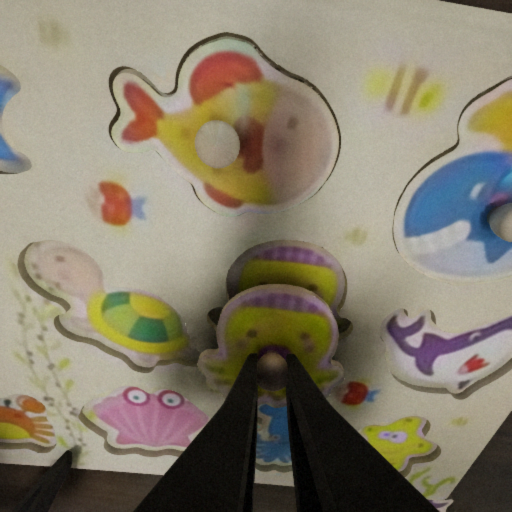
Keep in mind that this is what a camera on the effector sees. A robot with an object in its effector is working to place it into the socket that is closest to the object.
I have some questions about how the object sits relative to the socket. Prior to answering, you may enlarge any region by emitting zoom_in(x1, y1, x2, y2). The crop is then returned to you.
zoom_in(90, 150, 350, 410)
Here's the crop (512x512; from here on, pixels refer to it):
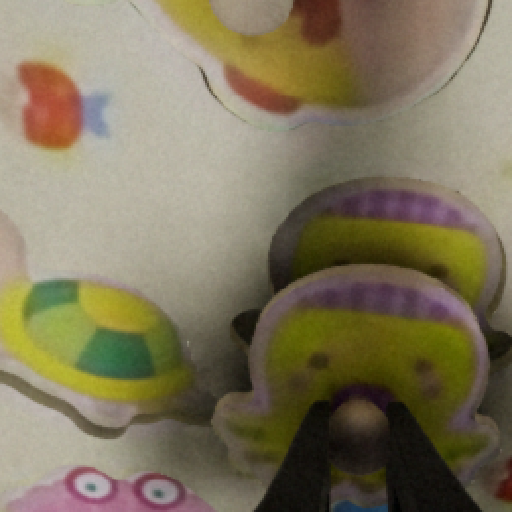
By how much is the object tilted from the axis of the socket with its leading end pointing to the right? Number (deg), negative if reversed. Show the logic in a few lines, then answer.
Leading end at (360, 397)
10 mm back along its center line: (363, 432)
If it were straight, that would be at (364, 435)
The difference has a component of 0.5 px to the left
At about 5.29 px/mm, that's 0.5 / 5.29 = 0.1 mm
Its rear end leans asin(0.1 / 10) = 1° that way, so its leading end points to the right
So: 1
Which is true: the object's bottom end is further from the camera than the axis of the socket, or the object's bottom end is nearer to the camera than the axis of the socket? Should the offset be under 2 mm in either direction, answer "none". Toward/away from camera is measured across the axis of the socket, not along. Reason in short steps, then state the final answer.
Leading end at (360, 397), socket at (379, 317)
Gap along the axis ≈ 7.9 mm
Pushed straight in, it lands at (358, 371)
Its miss has a component of 52.1 px further from the camera
Scale that way ≈ 3.8 px/mm
Offset = 52.1 / 3.8 = 13.7 mm
So: further
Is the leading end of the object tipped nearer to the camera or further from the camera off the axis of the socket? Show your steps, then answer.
If it were straight, the object would be seen about 43° from end-on
It's seen about 39° from end-on
Its rear end leans 43 - 39 = 4° nearer to the camera, so its leading end points further from the camera
So: further
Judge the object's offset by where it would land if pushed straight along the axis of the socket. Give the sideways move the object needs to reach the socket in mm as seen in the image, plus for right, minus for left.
+5.8 mm
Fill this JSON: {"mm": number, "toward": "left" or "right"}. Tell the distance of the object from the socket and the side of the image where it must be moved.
{"mm": 5.8, "toward": "right"}
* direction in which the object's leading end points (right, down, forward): [0.02, -0.33, 0.94]
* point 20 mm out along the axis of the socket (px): (390, 383)
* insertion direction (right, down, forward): [0.00, -0.40, 0.91]
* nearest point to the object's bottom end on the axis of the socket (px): (383, 340)
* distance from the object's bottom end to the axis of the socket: 14.9 mm
